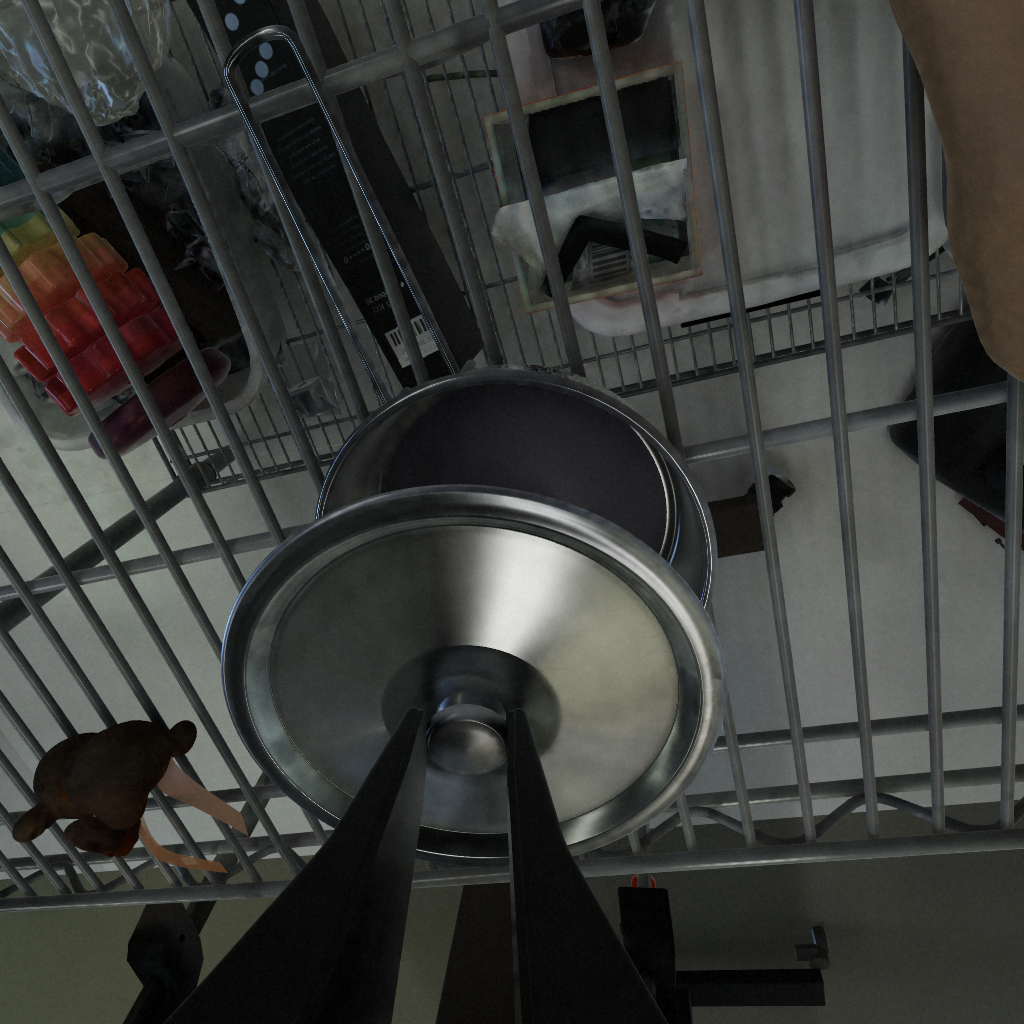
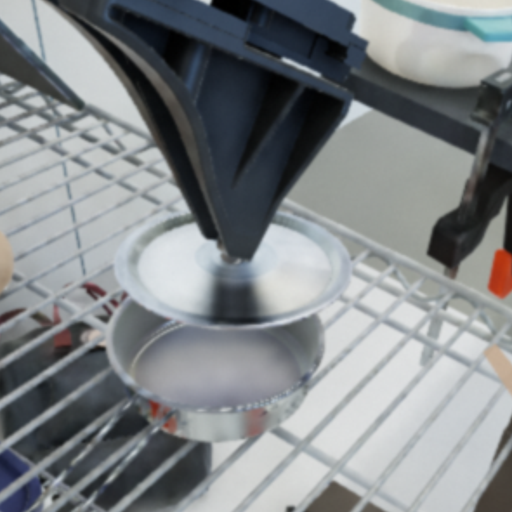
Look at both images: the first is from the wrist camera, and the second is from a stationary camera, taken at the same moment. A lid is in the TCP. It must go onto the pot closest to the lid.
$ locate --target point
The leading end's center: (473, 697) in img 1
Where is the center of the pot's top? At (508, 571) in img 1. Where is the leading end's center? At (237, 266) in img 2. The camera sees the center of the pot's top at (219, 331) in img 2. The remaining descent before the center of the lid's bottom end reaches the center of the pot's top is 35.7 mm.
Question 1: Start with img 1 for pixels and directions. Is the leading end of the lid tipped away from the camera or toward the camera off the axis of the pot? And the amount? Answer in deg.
Toward, 1 degree

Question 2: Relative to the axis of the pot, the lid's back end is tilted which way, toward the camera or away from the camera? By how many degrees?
Away, 1 degree

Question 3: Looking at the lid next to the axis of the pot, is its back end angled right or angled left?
Right

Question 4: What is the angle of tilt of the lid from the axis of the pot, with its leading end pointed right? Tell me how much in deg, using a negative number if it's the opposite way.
-6

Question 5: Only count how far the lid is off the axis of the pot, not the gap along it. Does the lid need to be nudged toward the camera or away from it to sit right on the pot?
Toward it
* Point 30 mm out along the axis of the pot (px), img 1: (488, 647)
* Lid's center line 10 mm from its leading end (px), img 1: (468, 735)
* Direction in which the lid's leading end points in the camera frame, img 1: [0.04, -0.48, 0.87]
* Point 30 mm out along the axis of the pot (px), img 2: (217, 280)
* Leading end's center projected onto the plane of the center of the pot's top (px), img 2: (237, 327)
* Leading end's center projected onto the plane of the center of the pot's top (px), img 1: (499, 599)

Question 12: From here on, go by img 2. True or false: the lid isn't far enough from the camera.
False

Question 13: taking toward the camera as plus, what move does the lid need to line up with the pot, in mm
+2.8 mm

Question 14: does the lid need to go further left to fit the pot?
yes

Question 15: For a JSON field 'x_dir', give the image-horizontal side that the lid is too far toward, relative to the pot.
right

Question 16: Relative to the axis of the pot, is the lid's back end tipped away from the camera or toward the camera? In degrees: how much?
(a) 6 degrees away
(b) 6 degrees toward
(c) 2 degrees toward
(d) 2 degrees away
a

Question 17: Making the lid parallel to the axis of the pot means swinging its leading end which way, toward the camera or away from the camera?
Away
